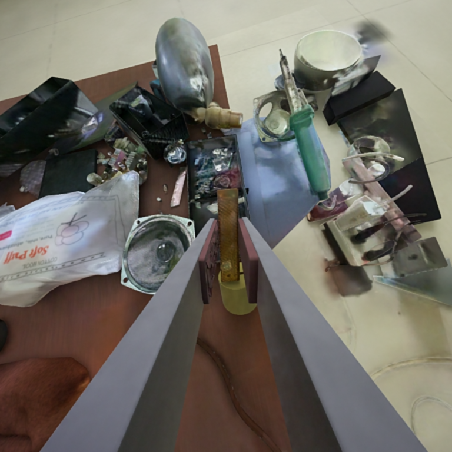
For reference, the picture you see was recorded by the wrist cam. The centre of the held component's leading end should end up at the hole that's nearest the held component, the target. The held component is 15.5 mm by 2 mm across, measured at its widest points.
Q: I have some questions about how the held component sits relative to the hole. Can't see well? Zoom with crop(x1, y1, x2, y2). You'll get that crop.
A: crop(160, 210, 280, 330)
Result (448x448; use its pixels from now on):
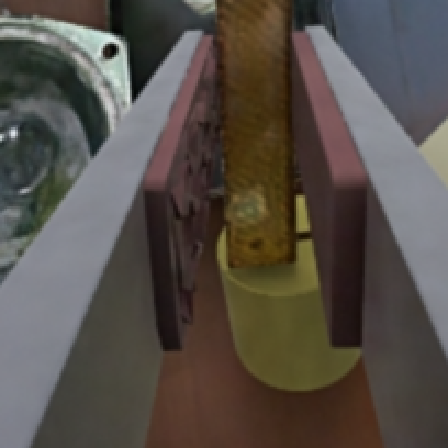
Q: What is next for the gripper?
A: Tilt the held component's back end 5.7° left and 2.8° closer to the camera, pivoting on its leading end. Shift the held component 7 mm right and 9 mm farther from the camera. Then push it straight in.
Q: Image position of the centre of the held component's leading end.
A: (261, 265)
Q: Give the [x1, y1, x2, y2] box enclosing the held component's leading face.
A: [227, 261, 296, 269]
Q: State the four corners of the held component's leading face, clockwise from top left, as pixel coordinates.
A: (227, 263), (295, 261), (296, 268), (227, 269)
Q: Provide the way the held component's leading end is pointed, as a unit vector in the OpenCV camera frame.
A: [0.04, 0.96, 0.29]
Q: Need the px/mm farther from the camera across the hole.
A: 2.9
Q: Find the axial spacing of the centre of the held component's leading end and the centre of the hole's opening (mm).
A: 1 mm
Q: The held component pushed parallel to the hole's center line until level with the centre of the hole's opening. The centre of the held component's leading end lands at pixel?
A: (262, 269)
